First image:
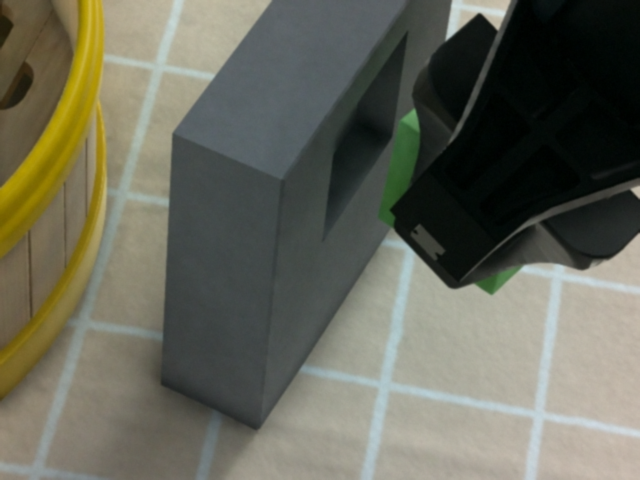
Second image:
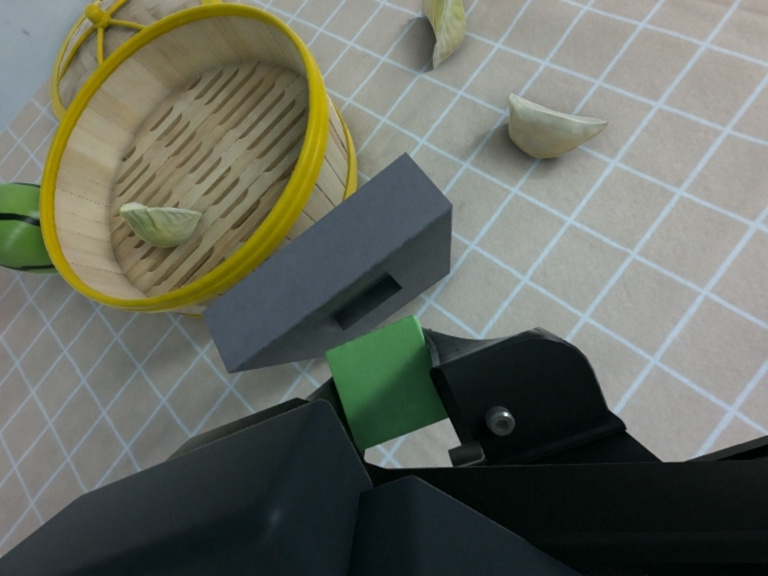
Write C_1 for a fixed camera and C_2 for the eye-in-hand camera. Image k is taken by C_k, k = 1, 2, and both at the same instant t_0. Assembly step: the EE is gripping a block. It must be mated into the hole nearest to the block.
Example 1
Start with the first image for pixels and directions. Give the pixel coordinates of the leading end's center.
(430, 132)

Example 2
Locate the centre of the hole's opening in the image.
(364, 136)

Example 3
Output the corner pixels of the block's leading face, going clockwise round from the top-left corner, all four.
(397, 120), (486, 45), (462, 142), (376, 218)

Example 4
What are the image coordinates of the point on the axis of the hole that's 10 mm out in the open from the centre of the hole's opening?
(402, 152)

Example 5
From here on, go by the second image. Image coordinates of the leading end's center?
(377, 333)

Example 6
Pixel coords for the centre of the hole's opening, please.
(360, 306)

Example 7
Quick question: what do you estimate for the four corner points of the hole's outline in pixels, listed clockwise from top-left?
(305, 331), (386, 270), (403, 288), (342, 331)

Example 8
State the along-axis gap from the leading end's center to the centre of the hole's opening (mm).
15.6 mm

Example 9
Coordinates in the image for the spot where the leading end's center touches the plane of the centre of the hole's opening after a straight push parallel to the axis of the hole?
(357, 302)

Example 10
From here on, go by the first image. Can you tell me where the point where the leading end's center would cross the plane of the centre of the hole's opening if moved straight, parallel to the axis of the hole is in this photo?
(371, 107)

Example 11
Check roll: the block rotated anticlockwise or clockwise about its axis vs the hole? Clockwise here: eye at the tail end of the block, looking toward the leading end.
Clockwise

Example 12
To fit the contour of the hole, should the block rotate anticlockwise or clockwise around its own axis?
Anticlockwise

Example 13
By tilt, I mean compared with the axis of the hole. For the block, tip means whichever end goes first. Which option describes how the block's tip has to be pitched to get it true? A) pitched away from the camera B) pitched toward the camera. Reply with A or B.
B

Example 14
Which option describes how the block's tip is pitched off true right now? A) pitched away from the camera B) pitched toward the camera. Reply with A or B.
A

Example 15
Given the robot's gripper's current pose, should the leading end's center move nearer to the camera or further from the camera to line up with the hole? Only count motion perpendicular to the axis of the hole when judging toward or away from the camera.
Further

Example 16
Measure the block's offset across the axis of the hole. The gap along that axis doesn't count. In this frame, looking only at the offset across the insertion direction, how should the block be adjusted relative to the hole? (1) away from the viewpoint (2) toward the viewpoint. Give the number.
1

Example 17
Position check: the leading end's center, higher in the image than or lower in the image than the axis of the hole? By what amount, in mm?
Higher, 7.0 mm

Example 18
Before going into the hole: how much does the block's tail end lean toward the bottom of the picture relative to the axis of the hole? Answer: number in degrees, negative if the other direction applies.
10

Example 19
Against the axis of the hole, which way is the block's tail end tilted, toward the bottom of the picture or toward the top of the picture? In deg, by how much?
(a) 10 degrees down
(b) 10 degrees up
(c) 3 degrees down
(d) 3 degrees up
a

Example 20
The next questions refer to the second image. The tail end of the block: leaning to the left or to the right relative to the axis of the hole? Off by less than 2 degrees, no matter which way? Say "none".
Left

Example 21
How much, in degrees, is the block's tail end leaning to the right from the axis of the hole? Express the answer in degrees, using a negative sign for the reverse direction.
-12

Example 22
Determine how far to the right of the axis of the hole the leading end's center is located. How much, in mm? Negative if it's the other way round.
-0.4
